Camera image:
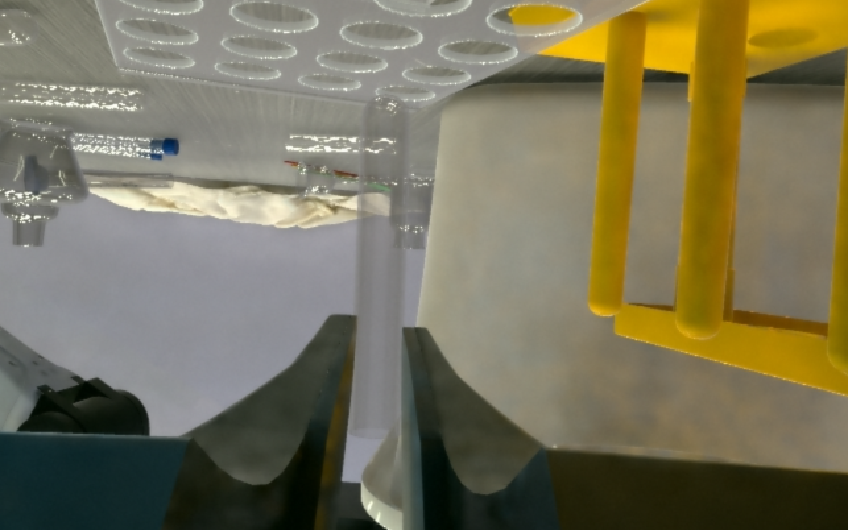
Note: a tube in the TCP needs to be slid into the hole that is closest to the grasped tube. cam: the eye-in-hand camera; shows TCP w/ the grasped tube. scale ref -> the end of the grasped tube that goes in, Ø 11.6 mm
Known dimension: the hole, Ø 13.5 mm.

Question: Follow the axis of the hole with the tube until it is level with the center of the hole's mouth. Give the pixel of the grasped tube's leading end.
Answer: [387, 91]

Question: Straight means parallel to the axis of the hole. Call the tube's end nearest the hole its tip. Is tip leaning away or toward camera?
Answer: away

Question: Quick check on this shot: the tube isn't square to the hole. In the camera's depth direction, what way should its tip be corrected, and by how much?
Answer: Toward the camera, 5°

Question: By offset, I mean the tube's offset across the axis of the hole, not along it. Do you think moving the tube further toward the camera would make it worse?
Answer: Yes

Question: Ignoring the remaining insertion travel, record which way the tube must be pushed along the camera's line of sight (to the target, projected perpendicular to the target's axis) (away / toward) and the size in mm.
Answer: Away, 2.0 mm

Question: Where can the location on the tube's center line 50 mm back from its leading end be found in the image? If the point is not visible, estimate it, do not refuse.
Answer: [378, 307]

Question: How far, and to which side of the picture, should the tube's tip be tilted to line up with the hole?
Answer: 2° to the right

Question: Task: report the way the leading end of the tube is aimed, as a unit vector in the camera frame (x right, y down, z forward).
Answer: [0.04, -1.00, 0.09]

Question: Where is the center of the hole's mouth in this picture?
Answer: [405, 94]

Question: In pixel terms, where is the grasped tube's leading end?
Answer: [386, 95]
